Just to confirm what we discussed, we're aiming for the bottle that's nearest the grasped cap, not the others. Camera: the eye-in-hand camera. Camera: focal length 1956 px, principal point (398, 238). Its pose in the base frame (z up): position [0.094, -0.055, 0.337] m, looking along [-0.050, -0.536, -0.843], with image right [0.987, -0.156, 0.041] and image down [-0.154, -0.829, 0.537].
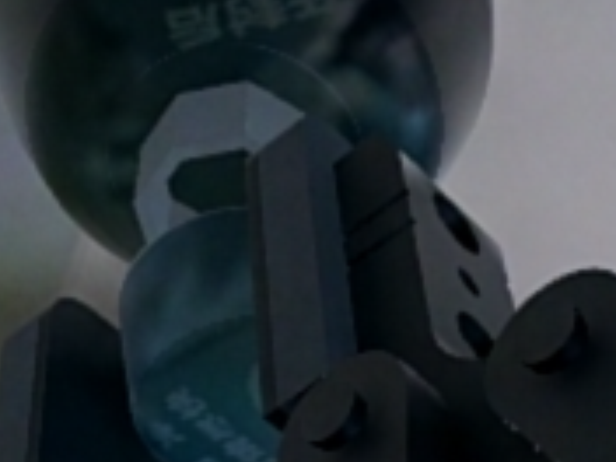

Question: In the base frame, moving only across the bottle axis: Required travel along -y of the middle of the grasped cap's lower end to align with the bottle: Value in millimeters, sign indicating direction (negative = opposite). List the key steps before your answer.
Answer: Move right ≈ -2.1 mm, along [0.97, -0.24, 0.00]
Move to the far side ≈ 2.9 mm, along [-0.24, -0.97, 0.00]
y: -2.1 × -0.24 + 2.9 × -0.97 = -2.3 mm
=> 2.3
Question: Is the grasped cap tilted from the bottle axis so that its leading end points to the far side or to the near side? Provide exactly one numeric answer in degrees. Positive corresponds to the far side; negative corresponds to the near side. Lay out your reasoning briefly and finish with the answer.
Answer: If it were straight, the grasped cap would be seen about 34° from end-on
It's seen about 43° from end-on
Its tail end leans 43 - 34 = 9° to the far side, so its leading end points to the near side
=> -9
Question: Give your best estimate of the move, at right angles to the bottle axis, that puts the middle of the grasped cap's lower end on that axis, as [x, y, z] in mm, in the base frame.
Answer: [-2.8, -2.3, 0.0]
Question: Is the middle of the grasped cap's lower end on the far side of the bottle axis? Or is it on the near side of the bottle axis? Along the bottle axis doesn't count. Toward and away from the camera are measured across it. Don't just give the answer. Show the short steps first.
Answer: Leading end at (246, 295), bottle at (229, 217)
Gap along the axis ≈ 18.5 mm
Pushed straight on, it lands at (251, 195)
Its miss has a component of 23.7 px to the near side
Scale that way ≈ 8.19 px/mm
Offset = 23.7 / 8.19 = 2.9 mm
=> Near side
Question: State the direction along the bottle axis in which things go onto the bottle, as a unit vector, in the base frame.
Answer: [0.00, 0.00, -1.00]
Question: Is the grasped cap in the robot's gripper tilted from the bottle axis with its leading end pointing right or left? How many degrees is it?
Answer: 8° left
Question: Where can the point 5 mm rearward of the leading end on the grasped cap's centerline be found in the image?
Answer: (252, 331)
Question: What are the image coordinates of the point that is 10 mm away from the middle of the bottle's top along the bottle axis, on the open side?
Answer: (226, 270)
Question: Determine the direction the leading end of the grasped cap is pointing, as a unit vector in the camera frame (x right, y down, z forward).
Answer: [-0.17, -0.65, 0.74]
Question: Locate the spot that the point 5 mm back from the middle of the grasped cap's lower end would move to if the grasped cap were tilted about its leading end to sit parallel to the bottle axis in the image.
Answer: (245, 325)
